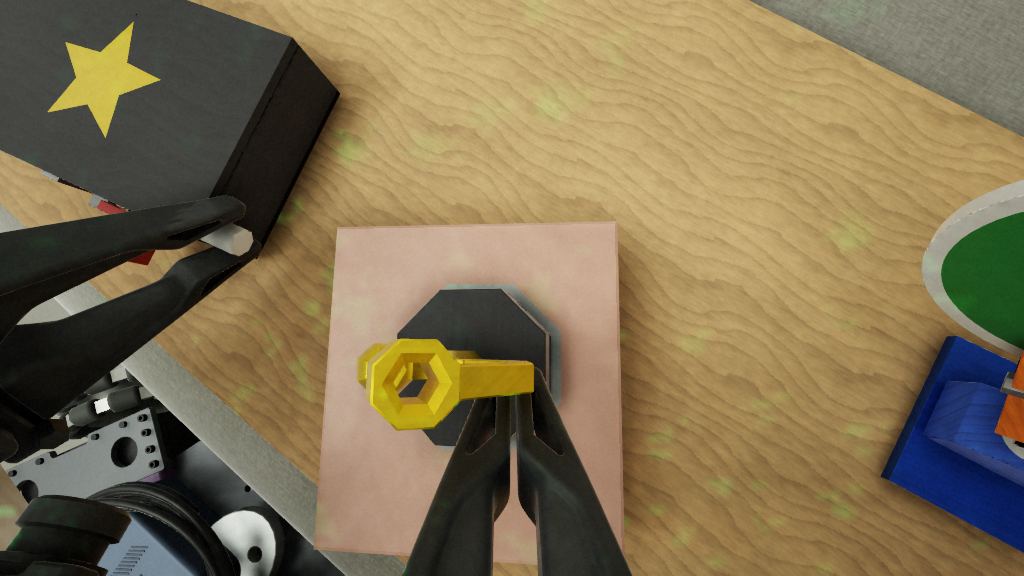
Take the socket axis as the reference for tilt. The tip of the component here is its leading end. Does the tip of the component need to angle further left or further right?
Further left
